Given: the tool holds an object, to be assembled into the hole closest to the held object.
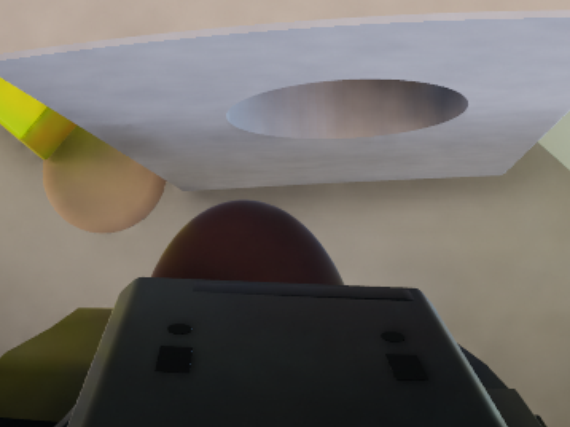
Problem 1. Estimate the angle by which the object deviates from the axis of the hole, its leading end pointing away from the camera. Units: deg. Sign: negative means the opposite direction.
15
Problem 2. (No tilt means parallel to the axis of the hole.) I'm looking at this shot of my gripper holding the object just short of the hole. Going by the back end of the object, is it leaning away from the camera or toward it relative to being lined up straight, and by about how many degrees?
Toward the camera, 15°
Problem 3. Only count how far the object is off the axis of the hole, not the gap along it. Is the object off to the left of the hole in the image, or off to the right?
It's off to the left.
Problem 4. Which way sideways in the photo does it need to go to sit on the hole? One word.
right
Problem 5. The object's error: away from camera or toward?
Away from the camera.
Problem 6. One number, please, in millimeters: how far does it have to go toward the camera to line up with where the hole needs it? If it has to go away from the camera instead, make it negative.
+10.6 mm
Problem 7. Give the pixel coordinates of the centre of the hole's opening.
(347, 113)
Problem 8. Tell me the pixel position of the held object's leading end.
(241, 205)
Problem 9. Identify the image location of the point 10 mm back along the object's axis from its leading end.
(243, 259)
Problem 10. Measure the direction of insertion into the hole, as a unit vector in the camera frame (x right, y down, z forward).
[-0.03, -1.00, 0.07]
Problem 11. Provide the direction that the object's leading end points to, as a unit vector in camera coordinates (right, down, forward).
[-0.02, -0.95, 0.32]
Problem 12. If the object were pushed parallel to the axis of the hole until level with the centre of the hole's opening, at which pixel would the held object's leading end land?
(238, 132)
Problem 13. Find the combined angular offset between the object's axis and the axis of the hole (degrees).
15°
